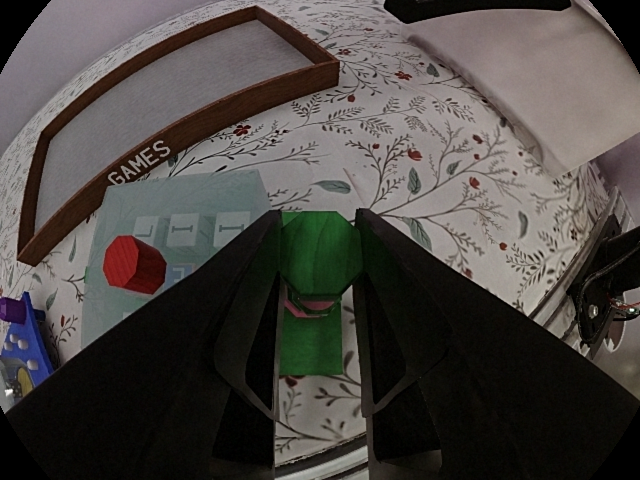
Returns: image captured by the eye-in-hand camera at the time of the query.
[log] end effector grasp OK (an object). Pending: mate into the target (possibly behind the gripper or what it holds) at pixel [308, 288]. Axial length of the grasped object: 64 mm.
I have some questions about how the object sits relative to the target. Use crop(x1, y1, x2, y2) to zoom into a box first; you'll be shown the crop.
crop(260, 220, 390, 350)
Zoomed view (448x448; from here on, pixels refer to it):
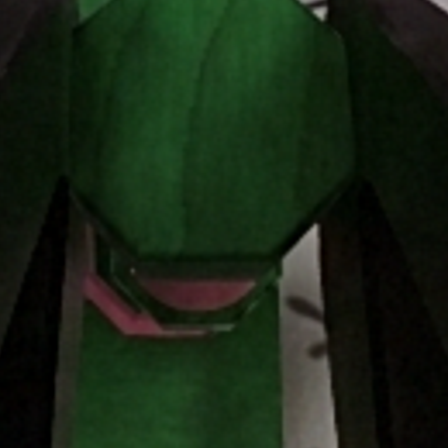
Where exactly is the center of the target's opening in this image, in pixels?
[167, 234]
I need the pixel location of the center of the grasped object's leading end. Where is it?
[196, 254]
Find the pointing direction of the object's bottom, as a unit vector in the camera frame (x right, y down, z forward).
[-0.02, 0.37, 0.93]
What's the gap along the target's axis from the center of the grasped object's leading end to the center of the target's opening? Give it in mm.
Unclear when looking along the axis: probably 7 to 21 mm. A side view would help.
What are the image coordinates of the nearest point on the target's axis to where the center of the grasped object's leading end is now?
[164, 223]
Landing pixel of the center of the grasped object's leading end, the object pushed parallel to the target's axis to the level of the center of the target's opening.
[196, 262]
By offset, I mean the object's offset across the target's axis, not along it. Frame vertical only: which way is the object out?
Toward the bottom
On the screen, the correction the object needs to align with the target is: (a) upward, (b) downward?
(a) upward
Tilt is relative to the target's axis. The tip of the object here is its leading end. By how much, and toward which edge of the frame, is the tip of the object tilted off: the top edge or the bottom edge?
4° toward the bottom edge
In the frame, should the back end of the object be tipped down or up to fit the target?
down
